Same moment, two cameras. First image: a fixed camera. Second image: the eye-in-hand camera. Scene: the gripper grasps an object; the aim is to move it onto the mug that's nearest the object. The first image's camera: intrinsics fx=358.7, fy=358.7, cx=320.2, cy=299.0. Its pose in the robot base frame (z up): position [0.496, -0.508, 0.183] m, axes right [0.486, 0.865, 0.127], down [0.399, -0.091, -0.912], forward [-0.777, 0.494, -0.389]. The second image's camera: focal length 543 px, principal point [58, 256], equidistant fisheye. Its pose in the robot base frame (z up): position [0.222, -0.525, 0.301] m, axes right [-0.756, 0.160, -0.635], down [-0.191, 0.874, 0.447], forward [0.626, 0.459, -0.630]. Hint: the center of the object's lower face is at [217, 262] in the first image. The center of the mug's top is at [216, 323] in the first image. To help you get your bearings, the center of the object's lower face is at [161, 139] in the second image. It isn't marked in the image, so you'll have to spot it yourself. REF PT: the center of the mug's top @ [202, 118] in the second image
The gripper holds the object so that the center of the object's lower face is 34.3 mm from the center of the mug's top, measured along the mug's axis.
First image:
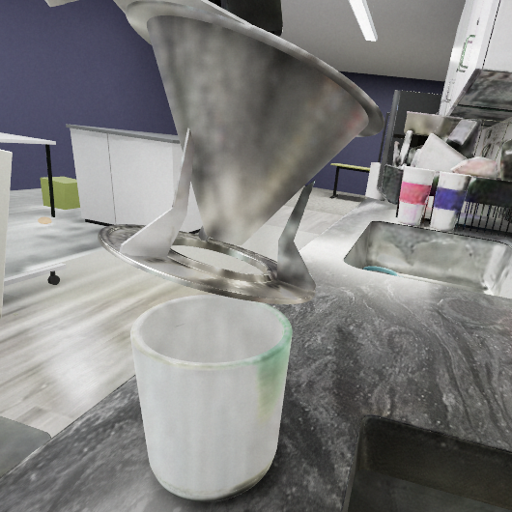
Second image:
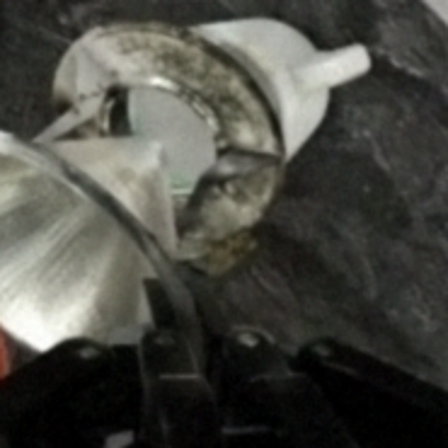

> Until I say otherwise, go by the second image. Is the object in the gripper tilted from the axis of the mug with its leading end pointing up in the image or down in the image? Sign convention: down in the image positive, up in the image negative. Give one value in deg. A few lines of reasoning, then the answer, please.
Leading end at [161, 139]
50 mm back along its center line: [96, 217]
If it were straight, that would be at [85, 184]
The difference has a component of 34.7 px down in the image
At about 3.04 px/mm, that's 34.7 / 3.04 = 11.4 mm
Its back end leans asin(11.4 / 50) = 13° that way, so its leading end points up in the image
So: -13
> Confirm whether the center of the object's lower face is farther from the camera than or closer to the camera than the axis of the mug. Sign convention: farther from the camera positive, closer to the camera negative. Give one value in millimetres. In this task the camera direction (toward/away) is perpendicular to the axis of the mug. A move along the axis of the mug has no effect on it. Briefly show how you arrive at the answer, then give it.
The second image: leading end at [161, 139], mug at [202, 118]
The first image: leading end at [217, 262], mug at [216, 323]
Let g be the gap along the axis, d the offset away from the second image's camera, and s the offset downward in the second image
s ≈ -1.0 mm
In the second image it looks 18.2 mm out along the axis: 0.5 g + 0.86 d = 18.2
In the first image it looks 29.7 mm out along the axis: 0.88 g - 0.33 d + 0.33 s = 29.7
Solving: g = 34.5 mm, d = 1.1 mm
So: 1.1
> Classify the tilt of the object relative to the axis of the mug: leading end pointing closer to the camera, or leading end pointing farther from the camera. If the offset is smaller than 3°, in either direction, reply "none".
Closer
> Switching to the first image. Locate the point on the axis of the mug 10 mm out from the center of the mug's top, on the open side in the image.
[216, 306]
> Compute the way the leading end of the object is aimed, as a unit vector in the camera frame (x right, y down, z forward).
[-0.33, 0.92, 0.24]
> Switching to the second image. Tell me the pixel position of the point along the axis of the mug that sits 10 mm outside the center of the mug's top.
[192, 124]
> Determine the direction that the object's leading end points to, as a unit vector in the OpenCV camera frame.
[0.56, -0.66, 0.51]
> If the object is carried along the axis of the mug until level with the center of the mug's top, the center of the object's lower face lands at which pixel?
[200, 117]
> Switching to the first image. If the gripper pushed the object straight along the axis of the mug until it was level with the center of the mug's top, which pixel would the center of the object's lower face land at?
[216, 324]
